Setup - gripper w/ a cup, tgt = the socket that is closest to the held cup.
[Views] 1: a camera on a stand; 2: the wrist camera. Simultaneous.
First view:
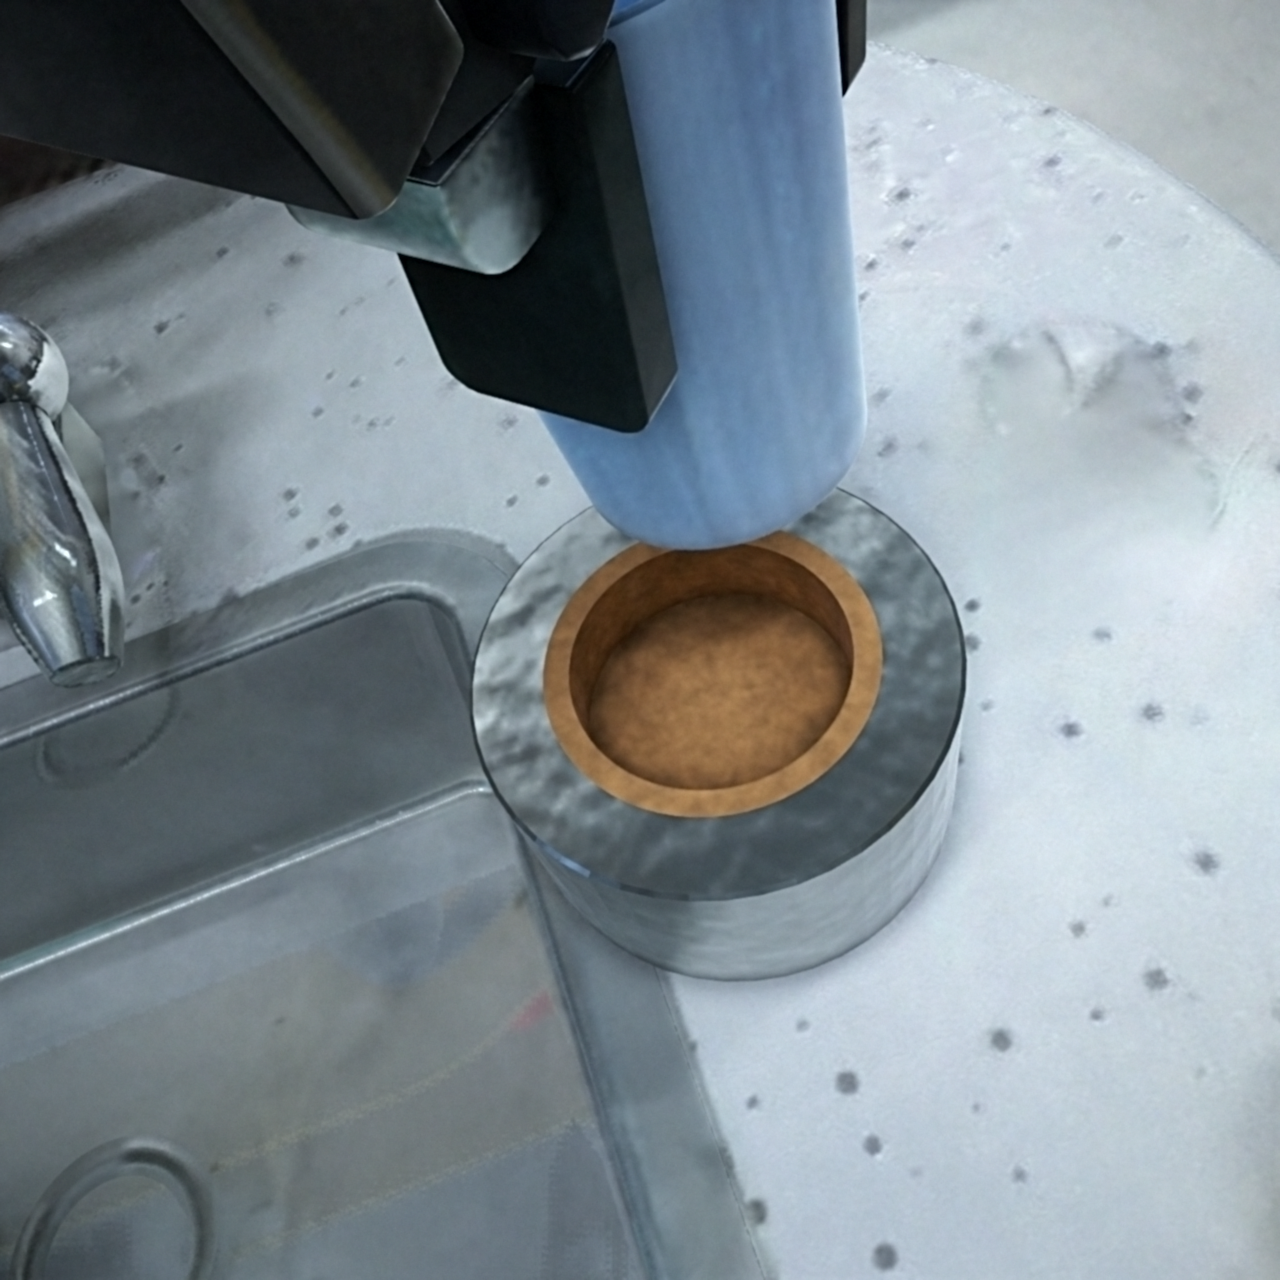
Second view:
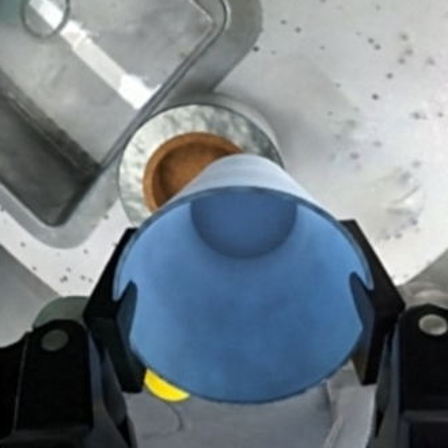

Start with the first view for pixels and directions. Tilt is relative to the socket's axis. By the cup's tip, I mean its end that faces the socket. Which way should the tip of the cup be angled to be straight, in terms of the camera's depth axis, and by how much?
Away from the camera, 5°
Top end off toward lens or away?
away
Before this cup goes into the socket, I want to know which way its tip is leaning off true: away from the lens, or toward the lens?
Toward the lens
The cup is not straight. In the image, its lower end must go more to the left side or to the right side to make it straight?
left
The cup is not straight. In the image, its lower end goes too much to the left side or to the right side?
right
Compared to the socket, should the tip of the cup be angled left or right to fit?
Left.
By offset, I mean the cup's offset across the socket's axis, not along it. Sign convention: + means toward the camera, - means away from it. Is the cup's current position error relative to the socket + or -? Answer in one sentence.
The error is -.
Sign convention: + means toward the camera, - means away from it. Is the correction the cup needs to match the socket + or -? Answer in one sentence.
The correction is +.
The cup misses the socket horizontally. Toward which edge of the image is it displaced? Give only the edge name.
right
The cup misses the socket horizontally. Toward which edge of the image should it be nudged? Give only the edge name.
left
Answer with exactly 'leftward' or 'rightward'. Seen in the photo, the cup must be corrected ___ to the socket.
leftward
